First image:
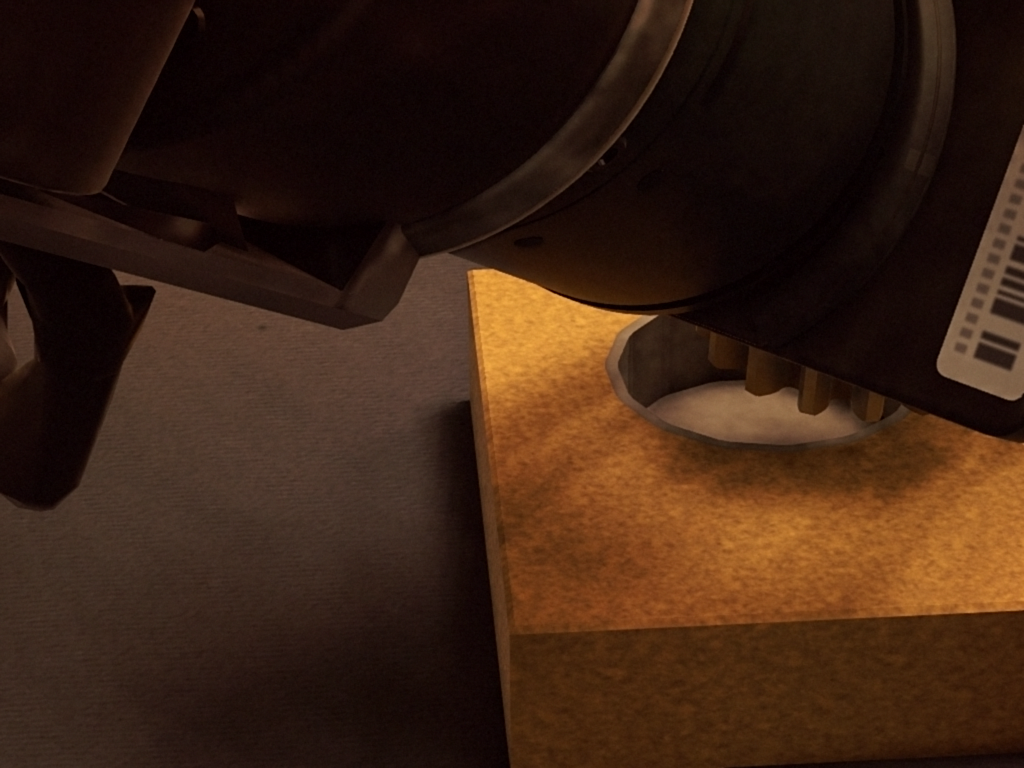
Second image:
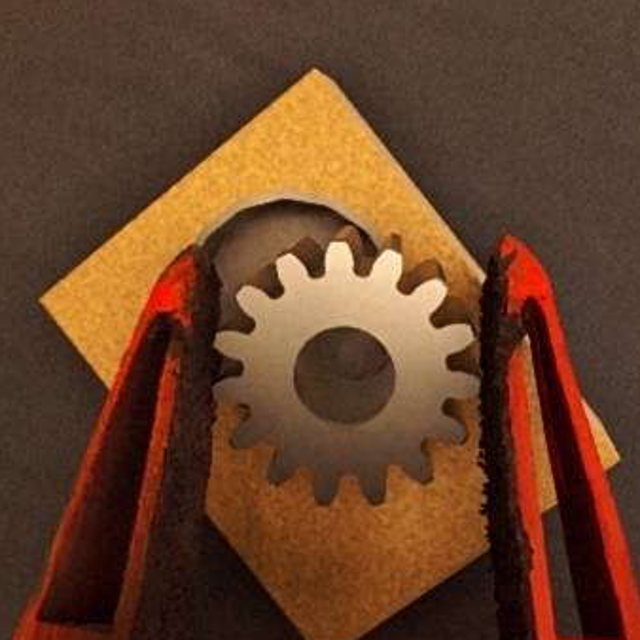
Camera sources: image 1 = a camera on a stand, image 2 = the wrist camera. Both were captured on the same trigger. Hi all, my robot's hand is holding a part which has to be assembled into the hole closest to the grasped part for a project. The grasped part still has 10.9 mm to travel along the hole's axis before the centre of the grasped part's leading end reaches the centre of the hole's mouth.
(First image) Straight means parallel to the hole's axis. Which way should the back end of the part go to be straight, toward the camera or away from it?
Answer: Away from the camera, by 2°.

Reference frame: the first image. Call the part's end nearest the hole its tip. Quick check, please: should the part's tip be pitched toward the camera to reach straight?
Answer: Yes

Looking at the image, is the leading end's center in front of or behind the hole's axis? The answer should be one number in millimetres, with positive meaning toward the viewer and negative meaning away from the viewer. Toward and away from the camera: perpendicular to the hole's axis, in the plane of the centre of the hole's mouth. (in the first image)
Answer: 10.2

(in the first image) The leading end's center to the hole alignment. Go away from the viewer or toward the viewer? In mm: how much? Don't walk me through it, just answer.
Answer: Away, 10.2 mm

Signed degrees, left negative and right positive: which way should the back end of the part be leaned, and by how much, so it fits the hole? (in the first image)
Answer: -3°

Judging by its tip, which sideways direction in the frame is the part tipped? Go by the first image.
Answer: Left
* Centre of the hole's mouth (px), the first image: (766, 366)
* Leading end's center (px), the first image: (845, 340)
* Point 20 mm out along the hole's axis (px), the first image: (771, 246)
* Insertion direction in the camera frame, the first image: [0.01, 0.86, 0.51]
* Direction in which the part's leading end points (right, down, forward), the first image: [-0.05, 0.84, 0.54]
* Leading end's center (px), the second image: (354, 339)
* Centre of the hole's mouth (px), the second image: (289, 307)
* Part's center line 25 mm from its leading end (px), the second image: (344, 376)
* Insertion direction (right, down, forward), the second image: [0.12, -0.10, 0.99]
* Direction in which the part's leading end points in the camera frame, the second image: [0.06, -0.09, 0.99]
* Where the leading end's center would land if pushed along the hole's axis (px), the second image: (362, 327)
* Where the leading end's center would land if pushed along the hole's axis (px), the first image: (842, 405)

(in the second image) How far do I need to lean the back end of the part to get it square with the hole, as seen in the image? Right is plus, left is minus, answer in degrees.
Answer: -4°

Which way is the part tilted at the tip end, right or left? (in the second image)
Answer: Left
